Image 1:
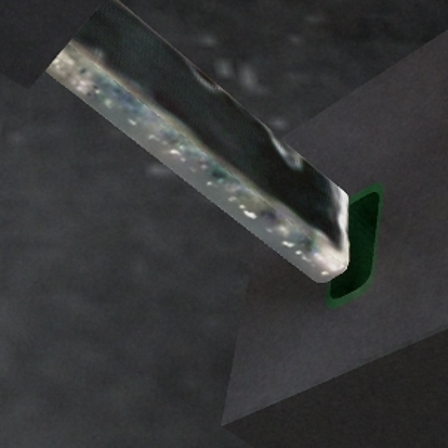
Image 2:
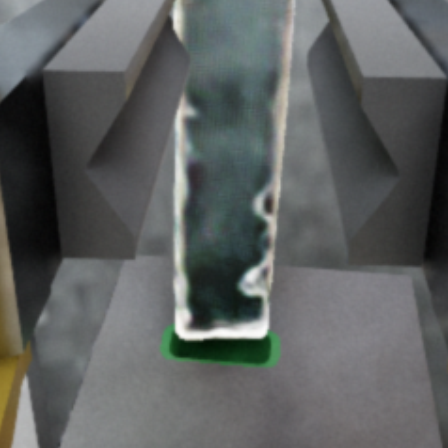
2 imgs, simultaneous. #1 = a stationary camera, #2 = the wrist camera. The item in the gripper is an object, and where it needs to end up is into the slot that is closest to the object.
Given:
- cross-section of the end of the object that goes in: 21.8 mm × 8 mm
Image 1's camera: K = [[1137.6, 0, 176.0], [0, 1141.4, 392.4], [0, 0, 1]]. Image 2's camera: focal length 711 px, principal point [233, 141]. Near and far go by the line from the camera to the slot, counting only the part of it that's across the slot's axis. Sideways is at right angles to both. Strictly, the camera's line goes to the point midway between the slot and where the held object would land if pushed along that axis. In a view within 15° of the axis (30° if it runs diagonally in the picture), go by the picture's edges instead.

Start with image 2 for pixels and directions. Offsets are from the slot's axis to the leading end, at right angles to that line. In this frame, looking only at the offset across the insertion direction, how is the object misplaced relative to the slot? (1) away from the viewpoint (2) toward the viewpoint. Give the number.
1
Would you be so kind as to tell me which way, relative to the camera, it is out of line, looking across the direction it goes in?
Away from the camera
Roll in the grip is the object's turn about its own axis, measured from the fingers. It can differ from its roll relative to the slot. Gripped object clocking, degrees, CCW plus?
+5°
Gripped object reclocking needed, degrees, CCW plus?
-5°
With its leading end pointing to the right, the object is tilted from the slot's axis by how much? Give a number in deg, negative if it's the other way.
-1
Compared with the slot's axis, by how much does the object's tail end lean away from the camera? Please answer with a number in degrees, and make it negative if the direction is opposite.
1
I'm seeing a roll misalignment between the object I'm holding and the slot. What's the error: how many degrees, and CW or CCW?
8° CCW
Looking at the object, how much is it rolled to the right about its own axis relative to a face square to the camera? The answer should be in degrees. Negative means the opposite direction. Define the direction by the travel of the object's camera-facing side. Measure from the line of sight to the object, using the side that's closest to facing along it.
3
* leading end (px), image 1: [338, 242]
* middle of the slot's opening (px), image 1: [354, 244]
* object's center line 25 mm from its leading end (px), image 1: [244, 165]
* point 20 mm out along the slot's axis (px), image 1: [281, 184]
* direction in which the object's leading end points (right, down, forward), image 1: [0.74, 0.48, 0.46]
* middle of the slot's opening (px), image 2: [220, 344]
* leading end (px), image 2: [221, 331]
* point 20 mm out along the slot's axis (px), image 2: [221, 279]
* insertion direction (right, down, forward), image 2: [-0.02, 0.86, 0.50]
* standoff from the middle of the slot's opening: 2.2 mm
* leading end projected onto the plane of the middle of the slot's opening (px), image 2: [221, 338]
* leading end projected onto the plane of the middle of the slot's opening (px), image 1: [346, 248]
